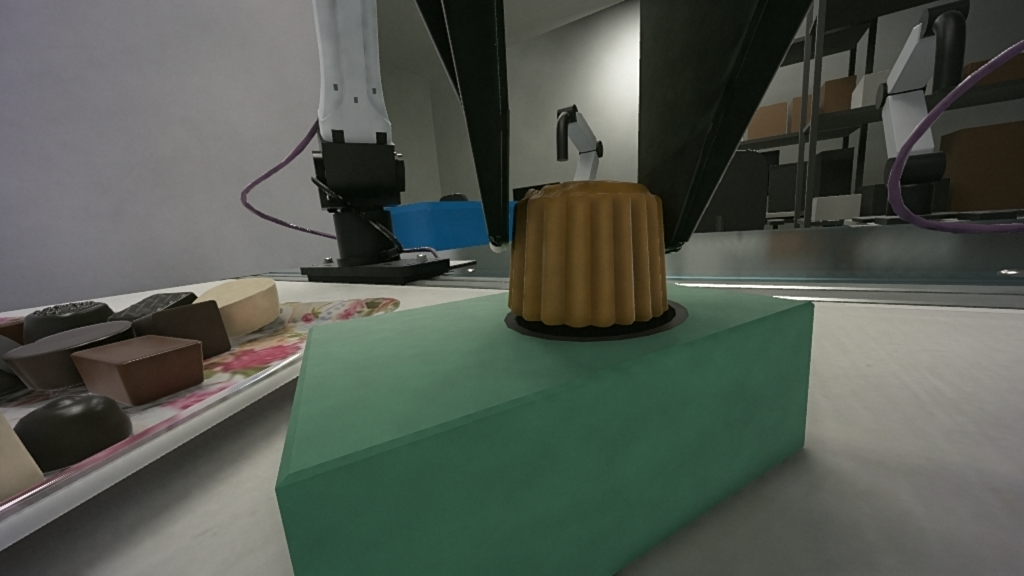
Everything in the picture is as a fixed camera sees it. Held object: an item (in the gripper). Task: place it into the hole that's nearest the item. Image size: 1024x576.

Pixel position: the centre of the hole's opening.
(592, 311)
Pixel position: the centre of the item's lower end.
(585, 305)
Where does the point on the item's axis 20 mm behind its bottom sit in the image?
(586, 195)
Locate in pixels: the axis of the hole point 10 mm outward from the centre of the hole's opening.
(590, 259)
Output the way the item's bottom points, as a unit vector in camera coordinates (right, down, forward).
[0.03, 0.98, 0.18]
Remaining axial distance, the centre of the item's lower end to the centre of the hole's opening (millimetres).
1.7 mm
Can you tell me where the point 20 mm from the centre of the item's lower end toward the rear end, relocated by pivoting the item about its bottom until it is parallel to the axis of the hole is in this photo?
(580, 195)
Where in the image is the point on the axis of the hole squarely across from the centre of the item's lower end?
(592, 302)
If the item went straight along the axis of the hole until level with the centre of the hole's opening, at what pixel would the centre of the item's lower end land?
(586, 314)
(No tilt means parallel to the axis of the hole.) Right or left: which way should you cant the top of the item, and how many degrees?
Left, 2.8 degrees
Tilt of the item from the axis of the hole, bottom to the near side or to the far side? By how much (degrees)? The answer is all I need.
Near side, 0.6°
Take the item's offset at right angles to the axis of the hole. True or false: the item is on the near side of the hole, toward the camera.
True
